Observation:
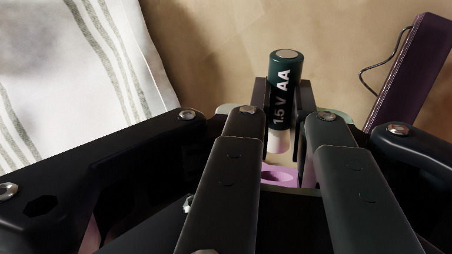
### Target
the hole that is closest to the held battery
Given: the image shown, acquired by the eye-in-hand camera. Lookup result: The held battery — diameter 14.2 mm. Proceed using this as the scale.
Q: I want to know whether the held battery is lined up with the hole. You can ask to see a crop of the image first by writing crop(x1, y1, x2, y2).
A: crop(220, 50, 390, 220)
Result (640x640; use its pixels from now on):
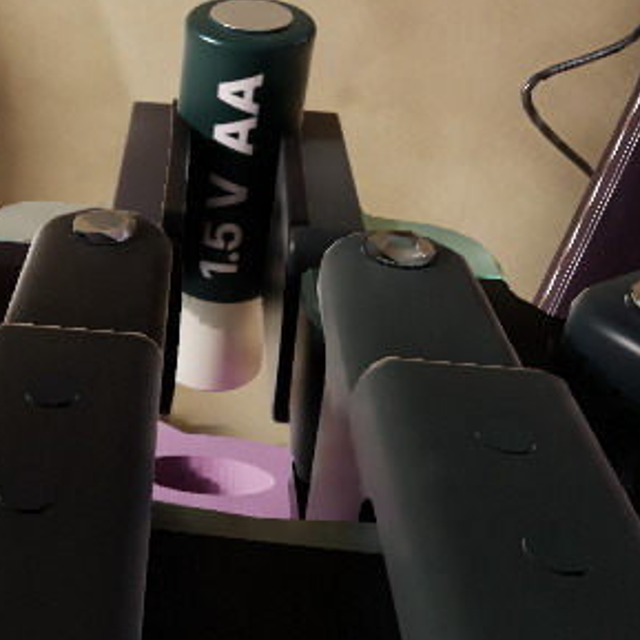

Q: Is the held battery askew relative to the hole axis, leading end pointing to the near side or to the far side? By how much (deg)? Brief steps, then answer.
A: If it were straight, the held battery would be seen about 80° from end-on
It's seen about 50° from end-on
Its tail end leans 80 - 50 = 30° to the near side, so its leading end points to the far side
Final answer: 30 degrees to the far side

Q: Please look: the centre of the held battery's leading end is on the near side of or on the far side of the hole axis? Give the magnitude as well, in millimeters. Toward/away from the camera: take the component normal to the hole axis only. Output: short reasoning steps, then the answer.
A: Leading end at (207, 367), hole at (203, 474)
Gap along the axis ≈ 16.5 mm
Pushed straight in, it lands at (199, 483)
Its miss has a component of 10.1 px to the near side
Scale that way ≈ 2.0 px/mm
Offset = 10.1 / 2.0 = 5.0 mm
Final answer: 5.0 mm to the near side

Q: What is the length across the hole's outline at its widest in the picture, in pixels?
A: 139

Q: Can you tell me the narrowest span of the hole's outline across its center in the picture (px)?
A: 38

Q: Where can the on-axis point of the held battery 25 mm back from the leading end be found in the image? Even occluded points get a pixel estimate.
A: (226, 212)

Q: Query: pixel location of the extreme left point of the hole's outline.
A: (135, 467)

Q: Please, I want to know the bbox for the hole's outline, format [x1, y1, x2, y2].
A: [135, 455, 274, 495]

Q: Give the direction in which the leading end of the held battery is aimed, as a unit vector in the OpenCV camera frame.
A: [0.01, 0.80, 0.59]

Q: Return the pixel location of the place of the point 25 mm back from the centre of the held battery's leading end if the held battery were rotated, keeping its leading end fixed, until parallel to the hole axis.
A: (219, 183)

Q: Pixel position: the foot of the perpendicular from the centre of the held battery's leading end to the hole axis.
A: (211, 360)

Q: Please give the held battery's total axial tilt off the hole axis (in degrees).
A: 30
